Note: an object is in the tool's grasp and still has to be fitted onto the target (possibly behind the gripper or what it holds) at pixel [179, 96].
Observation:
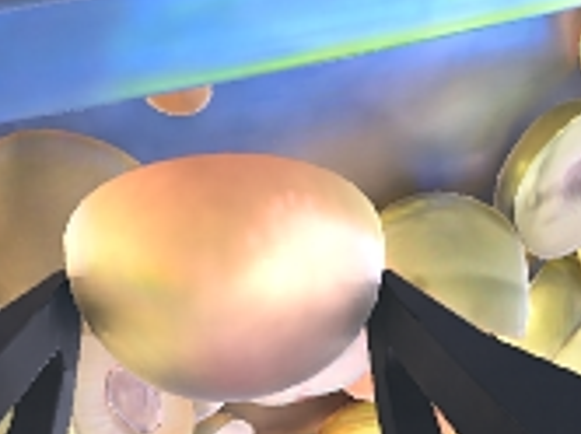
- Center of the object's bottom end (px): x=226, y=255
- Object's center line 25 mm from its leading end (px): x=228, y=386
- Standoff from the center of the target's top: 52.3 mm
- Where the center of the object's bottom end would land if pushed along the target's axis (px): x=168, y=83
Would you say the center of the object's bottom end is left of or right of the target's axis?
Left
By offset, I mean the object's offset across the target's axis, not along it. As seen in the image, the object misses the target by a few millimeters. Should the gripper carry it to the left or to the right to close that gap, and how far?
To the right, 1.4 mm
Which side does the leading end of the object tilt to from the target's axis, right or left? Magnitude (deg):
Right, 14.8 deg
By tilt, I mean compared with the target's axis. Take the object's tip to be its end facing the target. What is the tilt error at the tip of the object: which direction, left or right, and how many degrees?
Right, 14.8°
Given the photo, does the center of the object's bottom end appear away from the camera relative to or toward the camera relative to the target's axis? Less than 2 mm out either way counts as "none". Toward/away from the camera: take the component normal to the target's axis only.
Toward
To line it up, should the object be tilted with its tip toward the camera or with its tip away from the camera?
Tilt it 2.4° with its tip away from the camera.
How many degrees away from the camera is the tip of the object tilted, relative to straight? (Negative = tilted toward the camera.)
-2.4°
